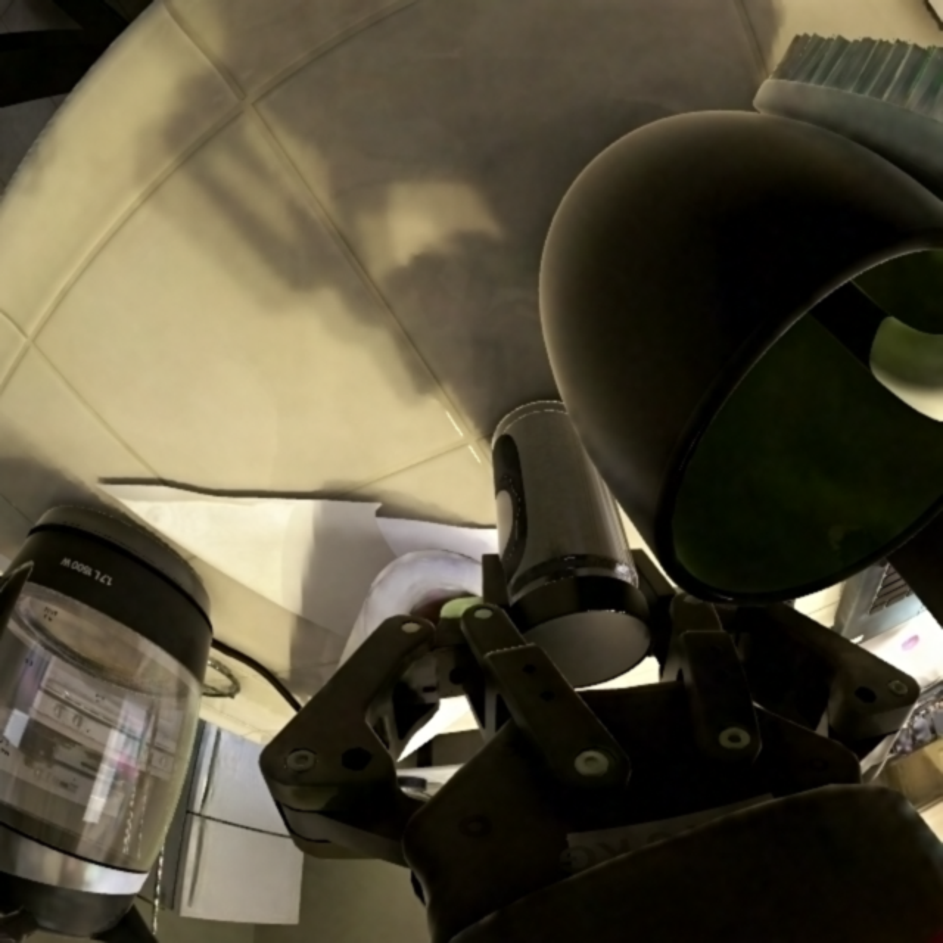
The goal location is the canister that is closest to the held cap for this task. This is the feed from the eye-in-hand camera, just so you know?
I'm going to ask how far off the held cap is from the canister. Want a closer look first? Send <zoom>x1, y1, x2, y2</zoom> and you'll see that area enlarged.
<zoom>450, 470, 690, 710</zoom>
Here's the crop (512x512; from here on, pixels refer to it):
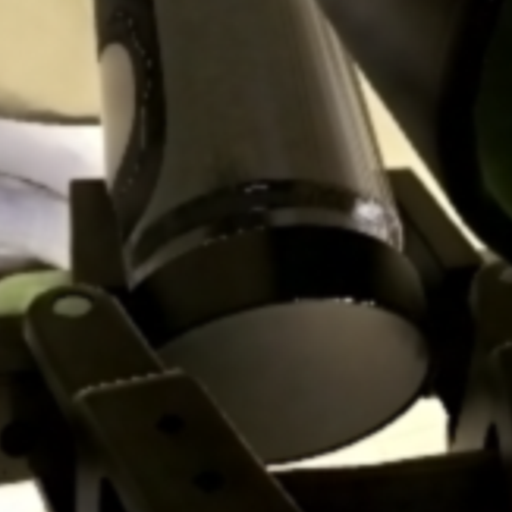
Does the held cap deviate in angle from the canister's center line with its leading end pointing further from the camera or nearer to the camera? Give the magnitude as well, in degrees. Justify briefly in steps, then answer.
Leading end at [268, 325]
10 mm back along its center line: [278, 383]
If it were straight, that would be at [277, 387]
The difference has a component of 3.3 px nearer to the camera
At about 2.93 px/mm, that's 3.3 / 2.93 = 1.1 mm
Its tail end leans asin(1.1 / 10) = 6° that way, so its leading end points further from the camera
So: 6° further
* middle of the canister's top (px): [262, 284]
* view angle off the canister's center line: 60°
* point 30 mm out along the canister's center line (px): [291, 474]
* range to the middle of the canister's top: 15.3 cm
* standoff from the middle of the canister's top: 6.9 mm
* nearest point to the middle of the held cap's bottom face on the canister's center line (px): [269, 324]
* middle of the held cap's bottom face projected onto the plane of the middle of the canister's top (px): [261, 284]
